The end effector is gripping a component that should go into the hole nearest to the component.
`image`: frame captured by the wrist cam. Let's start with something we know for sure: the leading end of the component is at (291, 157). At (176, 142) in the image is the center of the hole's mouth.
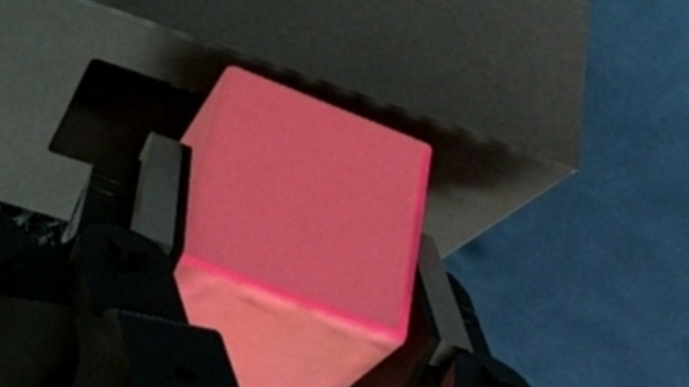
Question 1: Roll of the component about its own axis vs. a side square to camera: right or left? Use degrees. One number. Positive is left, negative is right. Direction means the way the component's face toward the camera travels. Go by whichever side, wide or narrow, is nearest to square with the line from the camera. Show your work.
Across its leading end, its midline runs from (192, 118) to (386, 193)
Square to the camera, that would run from (187, 134) to (395, 179)
So it's rolled about 15° right
Final answer: -15

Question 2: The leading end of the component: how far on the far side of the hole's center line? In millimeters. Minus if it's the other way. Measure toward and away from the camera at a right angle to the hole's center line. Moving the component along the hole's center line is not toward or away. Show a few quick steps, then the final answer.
Leading end at (291, 157), hole at (176, 142)
Gap along the axis ≈ 3.6 mm
Pushed straight in, it lands at (295, 138)
Its miss has a component of 28.9 px toward the camera
Scale that way ≈ 2.58 px/mm
Offset = 28.9 / 2.58 = 11.2 mm
Final answer: -11.2

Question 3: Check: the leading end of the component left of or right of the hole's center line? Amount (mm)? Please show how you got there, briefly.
Leading end at (291, 157), hole at (176, 142)
Gap along the axis ≈ 3.6 mm
Pushed straight in, it lands at (295, 138)
Its miss has a component of 114.5 px right
Scale that way ≈ 5.77 px/mm
Offset = 114.5 / 5.77 = 19.8 mm
Final answer: 19.8 mm right

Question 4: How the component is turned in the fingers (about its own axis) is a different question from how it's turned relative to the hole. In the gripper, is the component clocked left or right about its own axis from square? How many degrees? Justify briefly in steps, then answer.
Across its leading end, its midline runs from (192, 118) to (386, 193)
Square in the fingers, that would run from (192, 119) to (386, 193)
So it's rolled about 1° right
Final answer: 1° right

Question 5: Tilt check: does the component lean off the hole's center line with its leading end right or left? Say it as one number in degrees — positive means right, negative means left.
+2

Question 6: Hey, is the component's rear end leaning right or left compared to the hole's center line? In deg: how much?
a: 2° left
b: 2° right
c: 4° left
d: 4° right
a

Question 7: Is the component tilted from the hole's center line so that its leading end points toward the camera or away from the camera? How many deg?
8° away
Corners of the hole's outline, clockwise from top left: (91, 56), (322, 133), (246, 212), (46, 150)
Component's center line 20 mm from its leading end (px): (269, 258)
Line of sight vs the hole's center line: 64°
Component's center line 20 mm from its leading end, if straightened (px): (270, 266)
